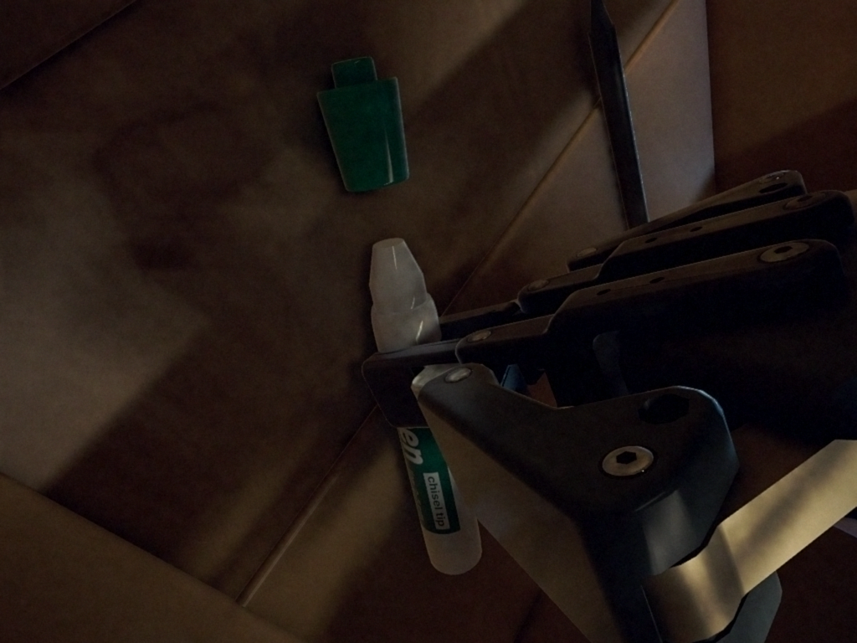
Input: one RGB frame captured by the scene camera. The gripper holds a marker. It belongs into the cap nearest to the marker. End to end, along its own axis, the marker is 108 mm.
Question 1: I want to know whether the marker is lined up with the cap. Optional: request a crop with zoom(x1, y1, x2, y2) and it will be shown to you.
zoom(280, 140, 550, 410)
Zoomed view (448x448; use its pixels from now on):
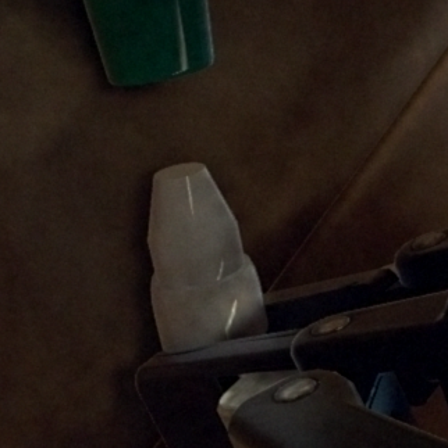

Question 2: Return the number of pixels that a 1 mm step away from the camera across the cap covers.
1.0

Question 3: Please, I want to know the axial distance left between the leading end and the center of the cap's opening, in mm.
14.7 mm

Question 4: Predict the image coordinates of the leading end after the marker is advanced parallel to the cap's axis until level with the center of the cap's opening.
(158, 75)

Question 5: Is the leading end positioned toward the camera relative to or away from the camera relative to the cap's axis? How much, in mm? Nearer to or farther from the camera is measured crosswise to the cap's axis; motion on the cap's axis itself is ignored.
Toward, 3.0 mm

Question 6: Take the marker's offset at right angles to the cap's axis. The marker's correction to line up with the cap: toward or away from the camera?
Away

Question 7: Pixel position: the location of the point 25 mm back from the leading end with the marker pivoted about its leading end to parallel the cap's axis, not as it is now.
(211, 316)

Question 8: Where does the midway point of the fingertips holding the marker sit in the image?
(205, 388)

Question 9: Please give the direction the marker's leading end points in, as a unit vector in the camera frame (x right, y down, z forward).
[-0.18, -0.90, -0.40]

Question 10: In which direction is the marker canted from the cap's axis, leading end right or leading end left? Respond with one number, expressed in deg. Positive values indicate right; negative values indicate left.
0

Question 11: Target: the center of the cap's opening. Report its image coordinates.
(162, 71)

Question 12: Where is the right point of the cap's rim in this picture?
(210, 61)

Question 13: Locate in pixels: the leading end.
(179, 171)

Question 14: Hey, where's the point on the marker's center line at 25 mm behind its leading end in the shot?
(211, 316)
